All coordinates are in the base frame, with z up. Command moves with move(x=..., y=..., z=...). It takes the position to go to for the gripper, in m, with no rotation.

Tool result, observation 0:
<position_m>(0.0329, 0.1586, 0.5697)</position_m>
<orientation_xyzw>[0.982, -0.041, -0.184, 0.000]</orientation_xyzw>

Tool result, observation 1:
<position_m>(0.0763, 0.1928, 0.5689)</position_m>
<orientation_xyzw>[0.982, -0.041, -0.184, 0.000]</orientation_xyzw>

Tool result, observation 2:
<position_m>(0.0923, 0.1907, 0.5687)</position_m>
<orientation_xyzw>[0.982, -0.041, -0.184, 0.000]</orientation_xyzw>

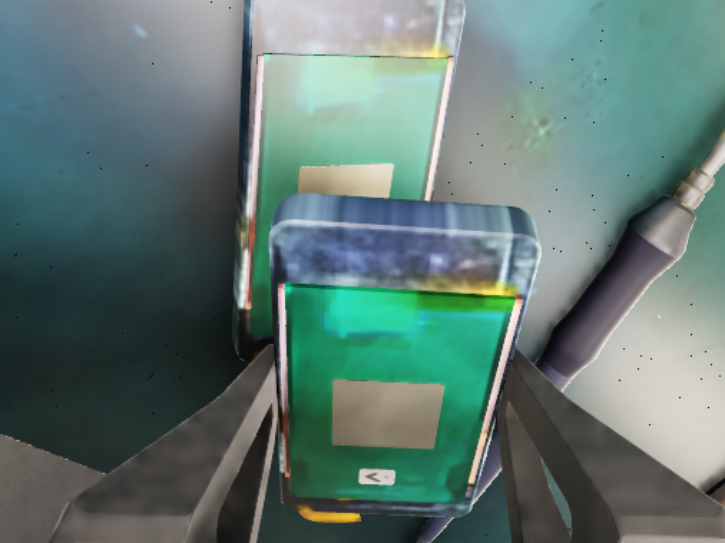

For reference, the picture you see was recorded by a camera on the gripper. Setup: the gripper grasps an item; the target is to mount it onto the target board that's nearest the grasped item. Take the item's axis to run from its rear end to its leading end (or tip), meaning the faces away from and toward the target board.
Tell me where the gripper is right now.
(0.0923, 0.1907, 0.5687)
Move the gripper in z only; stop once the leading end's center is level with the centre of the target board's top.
move(x=0.0923, y=0.1907, z=0.5369)
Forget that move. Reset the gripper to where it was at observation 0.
move(x=0.0329, y=0.1586, z=0.5697)
